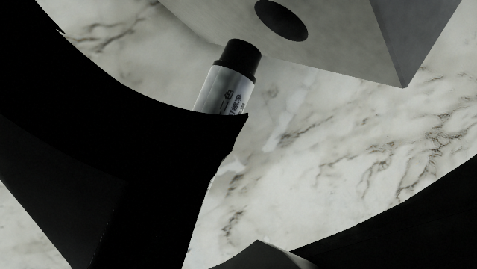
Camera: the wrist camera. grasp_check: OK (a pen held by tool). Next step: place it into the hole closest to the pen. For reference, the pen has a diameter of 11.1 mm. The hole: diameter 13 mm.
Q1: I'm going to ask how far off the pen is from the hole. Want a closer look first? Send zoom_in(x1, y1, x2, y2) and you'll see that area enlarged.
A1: zoom_in(180, 0, 350, 170)
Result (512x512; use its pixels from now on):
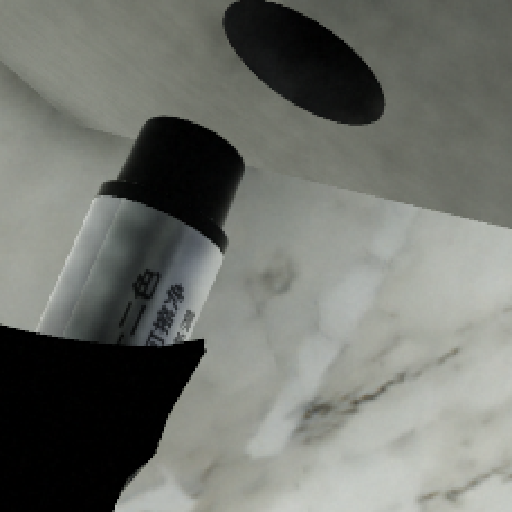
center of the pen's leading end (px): (196, 144)
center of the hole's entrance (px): (302, 66)
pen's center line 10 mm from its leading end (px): (146, 258)
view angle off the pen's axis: 69°
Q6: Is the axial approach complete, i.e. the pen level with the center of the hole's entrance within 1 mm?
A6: no
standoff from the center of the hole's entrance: 6.3 mm
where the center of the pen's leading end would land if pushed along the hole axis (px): (238, 76)
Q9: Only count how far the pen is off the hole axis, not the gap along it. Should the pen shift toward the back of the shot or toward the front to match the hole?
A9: Toward the front
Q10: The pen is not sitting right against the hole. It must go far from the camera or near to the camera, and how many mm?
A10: Near to the camera, by 8.1 mm.
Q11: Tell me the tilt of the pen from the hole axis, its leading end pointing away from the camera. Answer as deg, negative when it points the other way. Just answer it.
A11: +5
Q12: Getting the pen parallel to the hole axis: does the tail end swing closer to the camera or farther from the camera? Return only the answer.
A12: farther
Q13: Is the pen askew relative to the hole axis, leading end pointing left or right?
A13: left
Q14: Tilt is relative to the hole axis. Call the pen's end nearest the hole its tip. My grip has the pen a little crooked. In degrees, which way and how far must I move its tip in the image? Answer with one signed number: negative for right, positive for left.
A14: -8°
